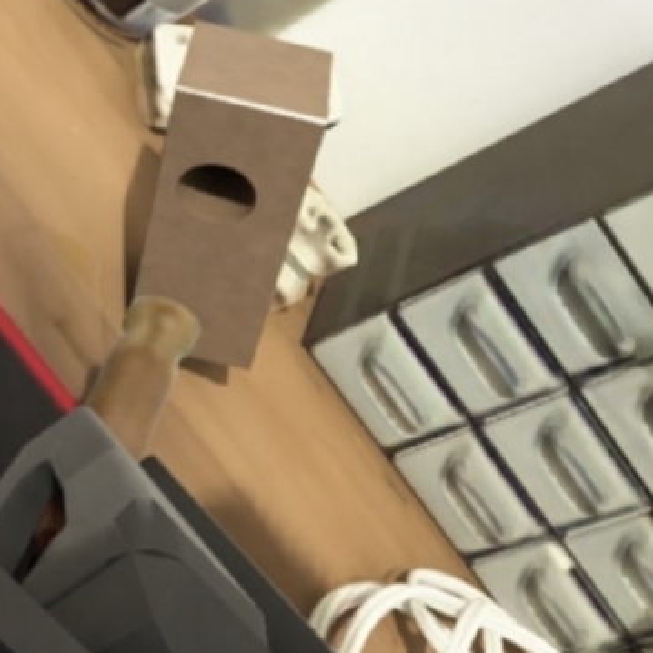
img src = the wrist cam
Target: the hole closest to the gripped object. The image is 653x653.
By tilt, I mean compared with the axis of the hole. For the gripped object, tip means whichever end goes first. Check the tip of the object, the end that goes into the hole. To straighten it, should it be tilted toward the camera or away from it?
Away from it
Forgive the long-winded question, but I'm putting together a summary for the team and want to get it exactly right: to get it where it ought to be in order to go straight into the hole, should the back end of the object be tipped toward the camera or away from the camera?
Toward
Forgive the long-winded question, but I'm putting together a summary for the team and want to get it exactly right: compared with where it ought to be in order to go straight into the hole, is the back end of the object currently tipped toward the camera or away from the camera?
Away
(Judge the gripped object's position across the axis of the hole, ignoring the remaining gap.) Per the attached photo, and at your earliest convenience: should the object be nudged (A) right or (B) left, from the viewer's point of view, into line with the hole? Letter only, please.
A
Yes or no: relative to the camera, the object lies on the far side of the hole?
No
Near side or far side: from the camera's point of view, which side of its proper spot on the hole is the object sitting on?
Near side
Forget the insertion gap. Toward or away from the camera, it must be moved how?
Away from the camera
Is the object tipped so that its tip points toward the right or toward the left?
Its tip points toward the right.
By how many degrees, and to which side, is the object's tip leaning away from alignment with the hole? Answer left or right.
8 degrees, right
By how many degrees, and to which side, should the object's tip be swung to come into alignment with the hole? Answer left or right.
8 degrees, left
